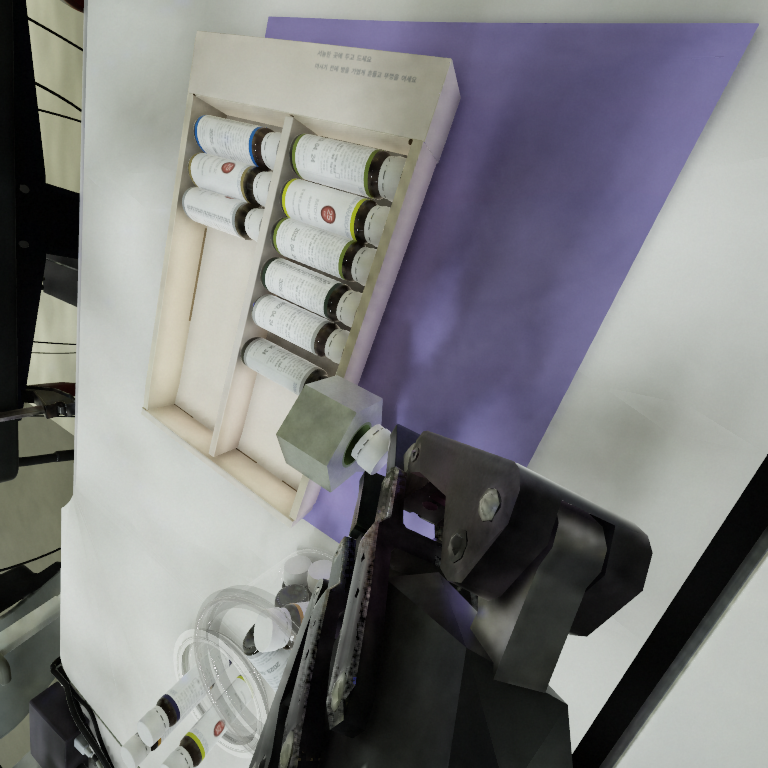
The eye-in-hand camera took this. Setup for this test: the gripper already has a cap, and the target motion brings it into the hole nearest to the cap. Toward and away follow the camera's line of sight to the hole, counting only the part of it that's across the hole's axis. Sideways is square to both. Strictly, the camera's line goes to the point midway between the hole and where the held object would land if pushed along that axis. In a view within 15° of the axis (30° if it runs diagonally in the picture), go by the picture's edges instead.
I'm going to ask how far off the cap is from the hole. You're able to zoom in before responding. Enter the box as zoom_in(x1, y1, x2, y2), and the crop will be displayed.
zoom_in(330, 390, 430, 490)
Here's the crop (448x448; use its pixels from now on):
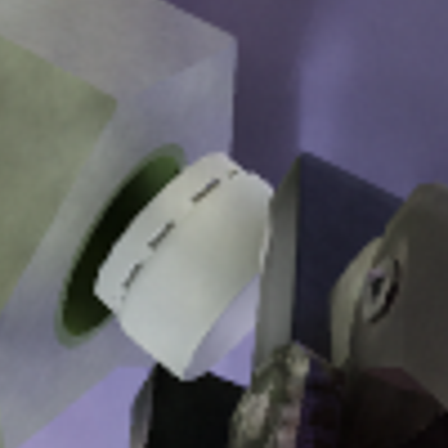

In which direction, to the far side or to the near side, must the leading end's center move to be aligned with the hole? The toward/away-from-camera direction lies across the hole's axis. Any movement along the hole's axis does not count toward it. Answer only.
Far side

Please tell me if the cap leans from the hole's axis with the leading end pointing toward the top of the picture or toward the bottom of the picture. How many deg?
12° up

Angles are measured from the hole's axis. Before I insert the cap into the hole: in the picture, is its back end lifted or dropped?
Dropped

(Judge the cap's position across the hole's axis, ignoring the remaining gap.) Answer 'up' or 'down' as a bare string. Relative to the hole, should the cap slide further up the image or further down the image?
down

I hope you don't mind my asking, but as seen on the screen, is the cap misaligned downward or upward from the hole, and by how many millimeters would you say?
Upward, 4 mm
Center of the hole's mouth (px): [123, 245]
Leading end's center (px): [161, 224]
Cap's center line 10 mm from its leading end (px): [227, 285]
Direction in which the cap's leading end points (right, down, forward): [-0.74, -0.60, 0.30]
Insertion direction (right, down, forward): [-0.84, -0.42, 0.34]
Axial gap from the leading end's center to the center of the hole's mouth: 4 mm
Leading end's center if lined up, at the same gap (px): [151, 261]
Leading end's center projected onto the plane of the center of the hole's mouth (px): [132, 208]
